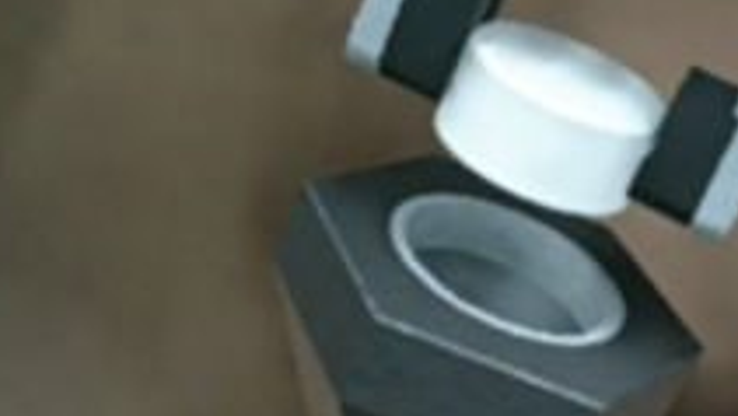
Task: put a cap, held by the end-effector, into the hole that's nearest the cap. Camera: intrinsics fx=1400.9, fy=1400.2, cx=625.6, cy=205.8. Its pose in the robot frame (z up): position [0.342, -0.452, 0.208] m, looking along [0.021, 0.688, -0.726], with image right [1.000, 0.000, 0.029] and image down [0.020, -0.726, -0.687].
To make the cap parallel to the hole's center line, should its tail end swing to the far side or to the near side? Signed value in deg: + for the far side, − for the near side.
-1

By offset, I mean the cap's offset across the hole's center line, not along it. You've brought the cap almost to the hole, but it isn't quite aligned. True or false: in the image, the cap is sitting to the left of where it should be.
True

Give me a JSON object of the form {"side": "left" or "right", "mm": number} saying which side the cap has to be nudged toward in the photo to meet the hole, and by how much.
{"side": "right", "mm": 3.7}

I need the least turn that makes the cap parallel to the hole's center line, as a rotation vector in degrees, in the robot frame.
[1, 1, -1]

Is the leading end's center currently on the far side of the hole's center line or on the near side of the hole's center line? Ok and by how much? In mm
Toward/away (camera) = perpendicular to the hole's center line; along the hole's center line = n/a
3.9 mm to the near side

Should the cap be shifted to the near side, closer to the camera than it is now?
No

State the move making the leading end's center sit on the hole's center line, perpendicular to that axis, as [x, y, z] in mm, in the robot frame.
[3.9, 2.5, -2.8]

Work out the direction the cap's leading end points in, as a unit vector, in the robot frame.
[-0.39, -0.35, -0.85]
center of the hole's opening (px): [510, 265]
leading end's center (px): [533, 158]
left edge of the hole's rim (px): [408, 216]
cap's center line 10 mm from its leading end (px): [561, 97]
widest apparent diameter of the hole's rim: 224 px
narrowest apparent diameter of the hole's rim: 100 px
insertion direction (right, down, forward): [-0.43, 0.82, 0.38]

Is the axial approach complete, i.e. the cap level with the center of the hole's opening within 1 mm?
no
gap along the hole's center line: 18.5 mm
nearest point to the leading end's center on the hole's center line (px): [561, 161]
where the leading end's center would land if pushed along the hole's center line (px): [482, 265]
